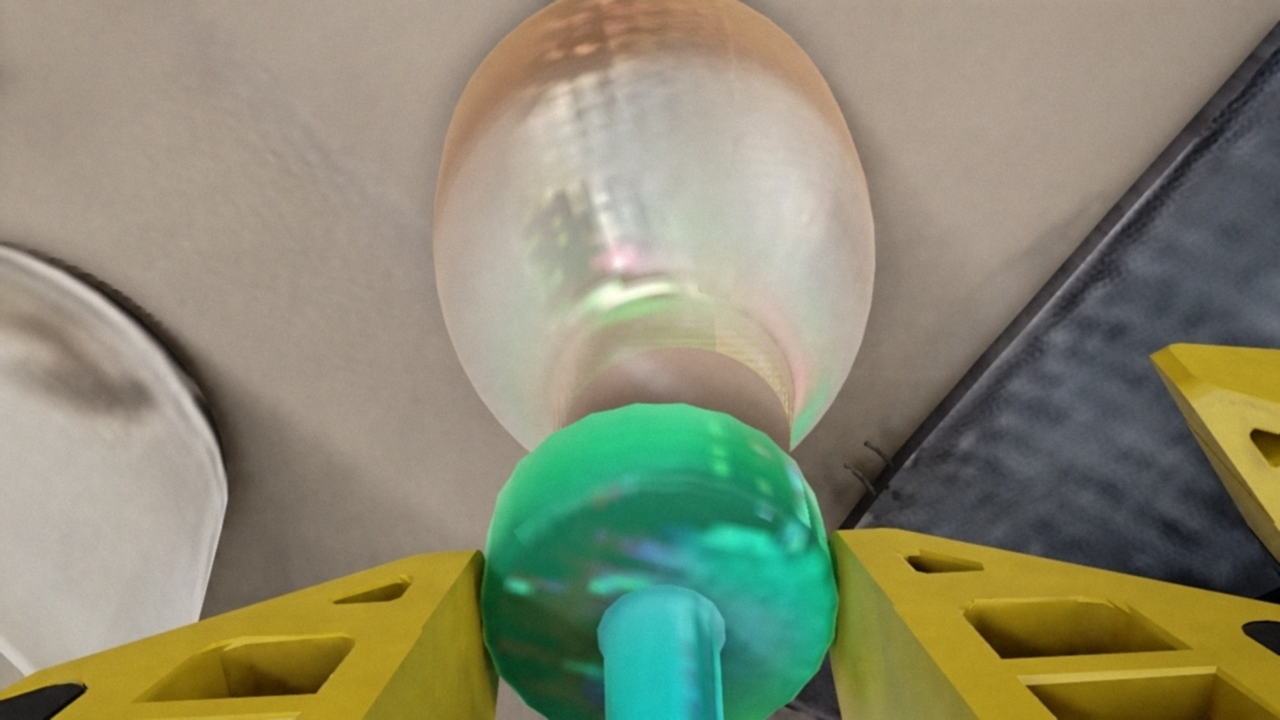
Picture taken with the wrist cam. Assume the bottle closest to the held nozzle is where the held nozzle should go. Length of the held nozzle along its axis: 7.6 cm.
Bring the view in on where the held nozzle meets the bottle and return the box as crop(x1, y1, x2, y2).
crop(320, 80, 960, 720)
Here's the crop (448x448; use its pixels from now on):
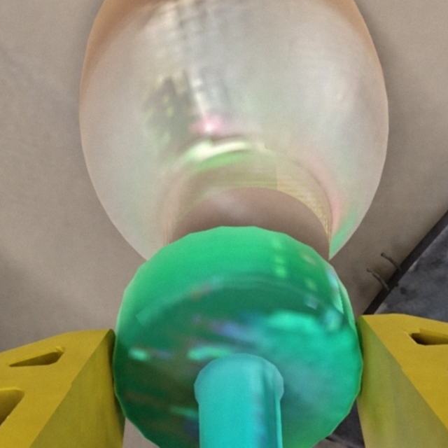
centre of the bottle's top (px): (249, 257)
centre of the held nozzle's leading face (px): (234, 324)
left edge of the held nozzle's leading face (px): (119, 334)
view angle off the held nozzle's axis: 37°
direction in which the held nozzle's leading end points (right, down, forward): [-0.03, -0.46, 0.89]
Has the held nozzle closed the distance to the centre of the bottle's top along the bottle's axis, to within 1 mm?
no
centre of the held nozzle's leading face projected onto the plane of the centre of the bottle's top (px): (230, 273)
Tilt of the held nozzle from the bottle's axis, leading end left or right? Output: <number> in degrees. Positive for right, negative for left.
0
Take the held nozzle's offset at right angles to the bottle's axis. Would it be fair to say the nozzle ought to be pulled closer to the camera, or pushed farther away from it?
pulled
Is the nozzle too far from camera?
Yes
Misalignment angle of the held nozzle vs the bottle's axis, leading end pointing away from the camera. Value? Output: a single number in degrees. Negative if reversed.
1
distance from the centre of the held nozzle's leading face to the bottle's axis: 4 mm
